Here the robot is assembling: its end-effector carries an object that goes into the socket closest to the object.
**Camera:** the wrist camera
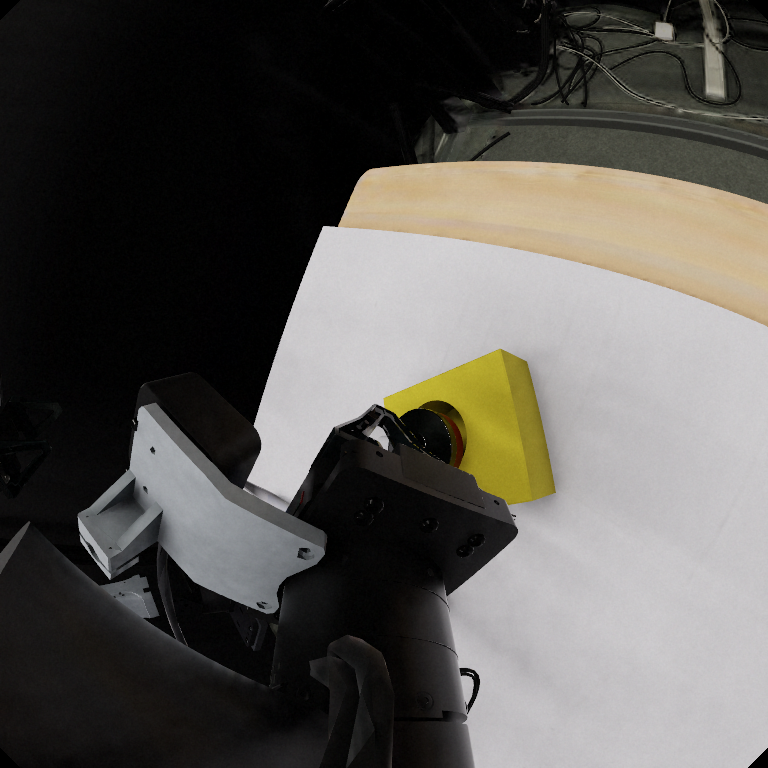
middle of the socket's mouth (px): (433, 439)
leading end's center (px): (432, 448)
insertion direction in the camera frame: [0.71, 0.14, 0.69]
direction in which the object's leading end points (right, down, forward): [0.69, 0.14, 0.71]
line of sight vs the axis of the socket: 38°
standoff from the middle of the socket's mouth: 0.9 mm
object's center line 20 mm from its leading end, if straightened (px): (412, 448)
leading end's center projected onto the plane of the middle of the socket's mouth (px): (432, 448)
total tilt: 1°
